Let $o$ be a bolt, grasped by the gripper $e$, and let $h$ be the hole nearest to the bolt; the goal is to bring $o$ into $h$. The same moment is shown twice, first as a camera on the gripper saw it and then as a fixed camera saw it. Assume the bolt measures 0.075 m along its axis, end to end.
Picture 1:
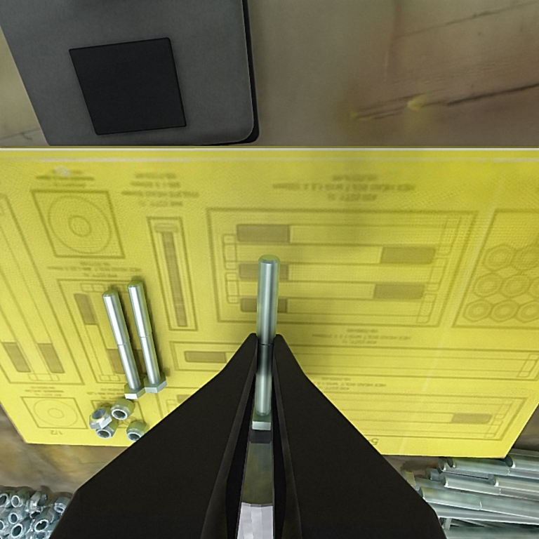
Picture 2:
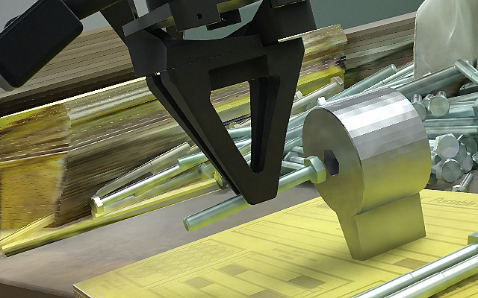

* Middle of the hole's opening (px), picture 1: (261, 427)
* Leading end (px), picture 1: (262, 417)
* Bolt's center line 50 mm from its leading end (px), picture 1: (266, 320)
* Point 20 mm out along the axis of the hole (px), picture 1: (260, 397)
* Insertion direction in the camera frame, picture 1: [0.01, 0.90, 0.44]
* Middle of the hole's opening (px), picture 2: (331, 163)
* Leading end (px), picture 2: (319, 167)
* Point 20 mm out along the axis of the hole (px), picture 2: (297, 174)
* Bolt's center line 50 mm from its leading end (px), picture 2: (232, 205)
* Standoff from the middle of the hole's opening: 6.6 mm
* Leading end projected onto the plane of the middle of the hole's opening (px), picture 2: (330, 163)
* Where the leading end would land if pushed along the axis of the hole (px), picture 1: (262, 427)

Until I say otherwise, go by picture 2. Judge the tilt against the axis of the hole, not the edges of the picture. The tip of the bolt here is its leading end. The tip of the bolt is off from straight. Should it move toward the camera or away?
away

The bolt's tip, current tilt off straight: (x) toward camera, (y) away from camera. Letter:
x

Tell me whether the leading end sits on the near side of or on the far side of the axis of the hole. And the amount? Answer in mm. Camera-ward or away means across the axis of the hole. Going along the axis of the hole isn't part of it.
Far side, 0.6 mm
